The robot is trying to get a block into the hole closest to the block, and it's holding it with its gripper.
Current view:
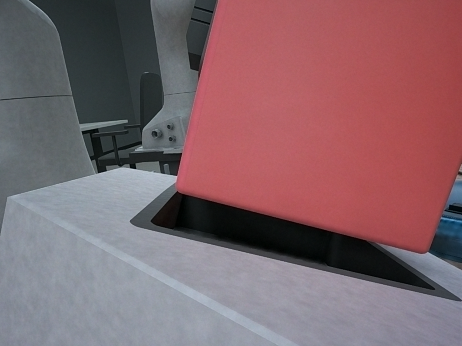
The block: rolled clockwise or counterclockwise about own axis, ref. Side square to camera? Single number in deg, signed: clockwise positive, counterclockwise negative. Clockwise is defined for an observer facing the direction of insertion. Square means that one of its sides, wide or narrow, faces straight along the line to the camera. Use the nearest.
-13

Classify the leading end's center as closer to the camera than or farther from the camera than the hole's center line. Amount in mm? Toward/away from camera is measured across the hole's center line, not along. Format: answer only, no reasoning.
Farther, 2 mm

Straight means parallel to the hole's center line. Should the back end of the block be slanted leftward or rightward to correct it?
It should be slanted leftward.

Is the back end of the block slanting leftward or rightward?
It slants rightward.

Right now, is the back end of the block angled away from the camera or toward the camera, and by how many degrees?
Toward the camera, 3 degrees

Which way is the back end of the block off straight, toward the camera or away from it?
Toward the camera, by 3°.
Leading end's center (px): (280, 195)
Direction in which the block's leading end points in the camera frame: [-0.26, 0.95, 0.15]
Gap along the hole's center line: 9 mm
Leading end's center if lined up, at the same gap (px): (279, 195)
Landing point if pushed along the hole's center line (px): (273, 219)
